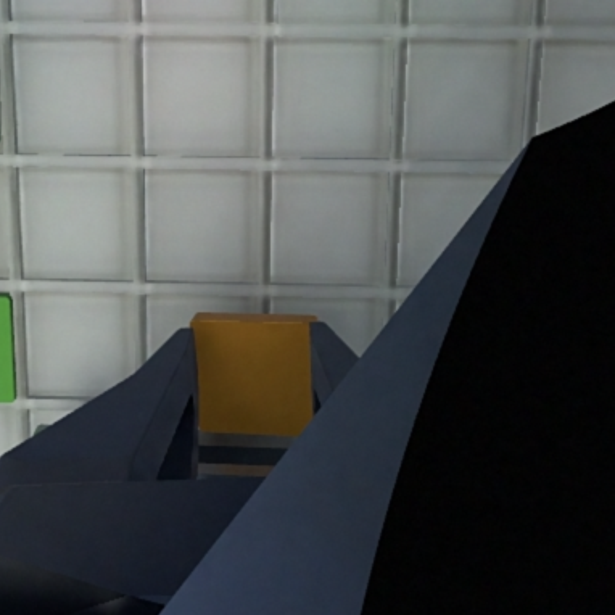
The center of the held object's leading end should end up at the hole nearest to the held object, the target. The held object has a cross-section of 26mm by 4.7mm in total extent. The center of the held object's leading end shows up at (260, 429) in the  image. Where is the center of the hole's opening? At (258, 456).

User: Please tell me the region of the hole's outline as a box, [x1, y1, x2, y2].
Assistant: [189, 444, 326, 468]
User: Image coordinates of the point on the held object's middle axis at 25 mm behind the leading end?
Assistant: (253, 322)
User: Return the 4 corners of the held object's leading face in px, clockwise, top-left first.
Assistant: (204, 421), (323, 427), (319, 438), (199, 432)
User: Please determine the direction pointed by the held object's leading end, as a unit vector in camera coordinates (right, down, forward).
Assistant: [0.07, 0.91, 0.41]
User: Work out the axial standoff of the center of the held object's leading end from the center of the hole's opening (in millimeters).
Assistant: 2 mm
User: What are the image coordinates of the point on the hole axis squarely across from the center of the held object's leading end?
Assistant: (258, 447)
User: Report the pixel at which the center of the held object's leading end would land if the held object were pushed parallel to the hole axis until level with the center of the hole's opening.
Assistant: (260, 438)
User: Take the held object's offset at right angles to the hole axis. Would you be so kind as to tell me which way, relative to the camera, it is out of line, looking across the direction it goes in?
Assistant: Away from the camera
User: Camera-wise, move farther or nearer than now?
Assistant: Nearer
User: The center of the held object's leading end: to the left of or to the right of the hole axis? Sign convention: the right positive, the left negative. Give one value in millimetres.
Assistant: 0
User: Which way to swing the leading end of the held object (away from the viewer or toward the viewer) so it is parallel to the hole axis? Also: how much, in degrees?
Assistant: Away, 3°
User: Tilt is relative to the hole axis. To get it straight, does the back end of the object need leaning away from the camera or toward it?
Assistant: Toward the camera
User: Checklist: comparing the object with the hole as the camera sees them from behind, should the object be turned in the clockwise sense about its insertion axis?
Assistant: No
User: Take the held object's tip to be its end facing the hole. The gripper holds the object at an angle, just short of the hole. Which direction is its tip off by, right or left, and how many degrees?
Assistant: Right, 4 degrees
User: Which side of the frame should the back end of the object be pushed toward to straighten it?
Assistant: Right
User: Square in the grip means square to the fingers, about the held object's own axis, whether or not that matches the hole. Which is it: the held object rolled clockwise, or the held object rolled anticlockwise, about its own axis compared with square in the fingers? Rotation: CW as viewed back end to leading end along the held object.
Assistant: Clockwise
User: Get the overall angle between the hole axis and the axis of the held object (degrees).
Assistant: 5°
